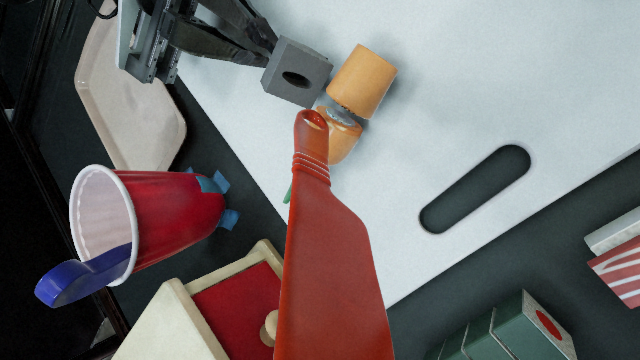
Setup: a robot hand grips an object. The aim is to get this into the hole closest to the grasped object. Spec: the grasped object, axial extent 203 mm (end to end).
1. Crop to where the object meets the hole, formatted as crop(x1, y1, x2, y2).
crop(240, 50, 390, 200)
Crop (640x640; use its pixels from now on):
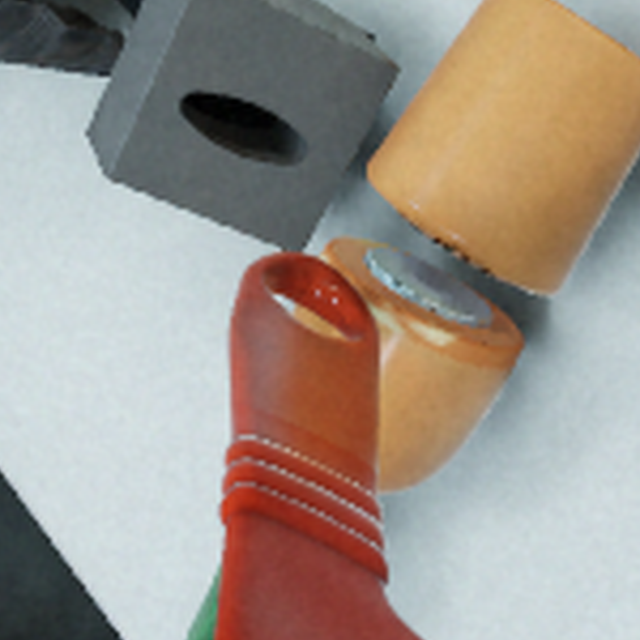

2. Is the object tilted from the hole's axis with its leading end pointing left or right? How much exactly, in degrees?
right, 14 degrees

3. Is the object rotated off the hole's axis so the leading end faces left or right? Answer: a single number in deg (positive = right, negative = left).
14

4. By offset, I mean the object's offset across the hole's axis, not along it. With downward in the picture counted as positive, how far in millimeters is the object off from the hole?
+10.8 mm

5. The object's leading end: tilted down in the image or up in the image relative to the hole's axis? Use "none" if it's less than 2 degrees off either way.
down
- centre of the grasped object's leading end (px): (305, 274)
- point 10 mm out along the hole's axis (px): (260, 151)
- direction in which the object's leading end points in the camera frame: [-0.05, -0.57, 0.82]
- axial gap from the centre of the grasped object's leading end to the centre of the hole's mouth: 33.4 mm
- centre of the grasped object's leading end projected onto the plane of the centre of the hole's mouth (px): (251, 190)
